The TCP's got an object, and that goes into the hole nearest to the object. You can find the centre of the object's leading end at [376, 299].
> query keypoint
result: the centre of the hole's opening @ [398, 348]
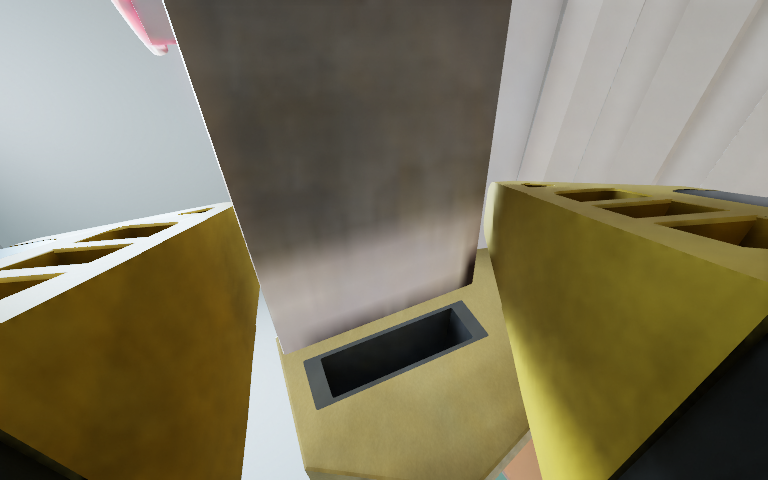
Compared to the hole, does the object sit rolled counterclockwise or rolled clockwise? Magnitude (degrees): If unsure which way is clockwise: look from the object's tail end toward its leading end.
1° counterclockwise
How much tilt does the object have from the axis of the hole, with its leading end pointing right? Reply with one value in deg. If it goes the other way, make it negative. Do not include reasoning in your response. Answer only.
+1
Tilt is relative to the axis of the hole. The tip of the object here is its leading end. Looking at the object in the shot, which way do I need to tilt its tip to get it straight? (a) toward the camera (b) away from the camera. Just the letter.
b
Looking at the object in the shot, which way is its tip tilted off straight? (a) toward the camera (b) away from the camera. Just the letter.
a
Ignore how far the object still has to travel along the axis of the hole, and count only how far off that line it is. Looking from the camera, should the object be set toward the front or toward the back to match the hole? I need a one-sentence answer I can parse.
It should be set toward the back.
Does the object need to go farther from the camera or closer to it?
Farther from the camera, by 7 mm.
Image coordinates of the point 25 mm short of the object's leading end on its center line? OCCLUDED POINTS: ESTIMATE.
[370, 215]
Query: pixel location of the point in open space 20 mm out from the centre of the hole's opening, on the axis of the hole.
[399, 311]
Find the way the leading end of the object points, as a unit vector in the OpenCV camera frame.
[0.04, 0.82, 0.57]
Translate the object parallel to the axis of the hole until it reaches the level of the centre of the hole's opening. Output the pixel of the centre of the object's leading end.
[380, 367]
